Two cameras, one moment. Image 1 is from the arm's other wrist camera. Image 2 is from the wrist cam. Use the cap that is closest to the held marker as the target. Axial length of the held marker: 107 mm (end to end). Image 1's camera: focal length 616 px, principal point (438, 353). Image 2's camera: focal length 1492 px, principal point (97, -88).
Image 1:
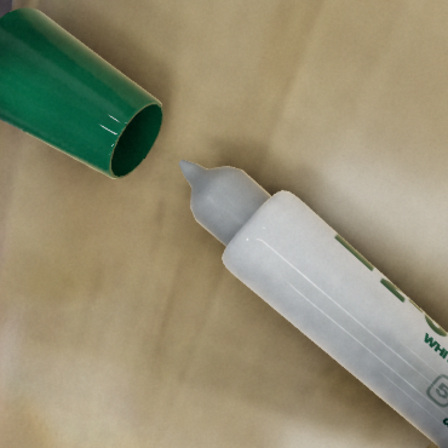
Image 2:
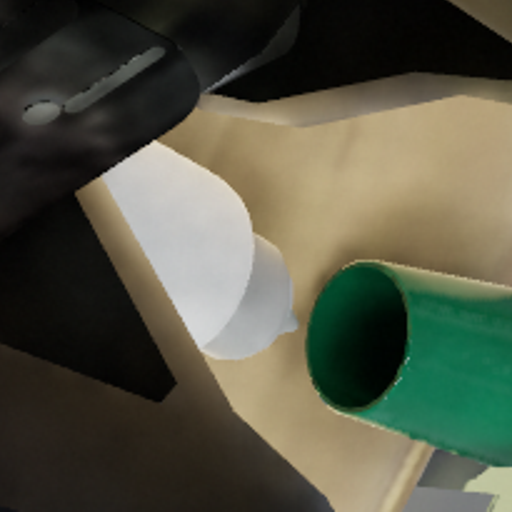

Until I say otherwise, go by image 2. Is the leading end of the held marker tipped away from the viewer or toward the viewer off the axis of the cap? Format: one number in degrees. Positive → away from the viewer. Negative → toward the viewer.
5
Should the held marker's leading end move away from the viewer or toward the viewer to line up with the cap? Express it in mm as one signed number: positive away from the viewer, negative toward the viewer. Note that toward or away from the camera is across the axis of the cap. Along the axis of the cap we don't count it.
-1
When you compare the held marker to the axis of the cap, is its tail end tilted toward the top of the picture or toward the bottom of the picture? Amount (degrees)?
8° up
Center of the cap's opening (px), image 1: (137, 141)
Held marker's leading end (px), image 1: (180, 161)
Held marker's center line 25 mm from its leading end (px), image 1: (296, 262)
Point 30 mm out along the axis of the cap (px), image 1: (295, 241)
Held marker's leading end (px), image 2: (294, 325)
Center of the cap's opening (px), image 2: (356, 336)
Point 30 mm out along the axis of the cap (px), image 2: (110, 269)
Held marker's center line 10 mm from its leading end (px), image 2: (225, 290)
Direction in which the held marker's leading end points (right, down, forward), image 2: [0.71, 0.47, 0.53]
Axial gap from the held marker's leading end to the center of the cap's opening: 7 mm
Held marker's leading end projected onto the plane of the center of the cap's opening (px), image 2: (349, 340)
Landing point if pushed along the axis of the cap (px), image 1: (140, 136)
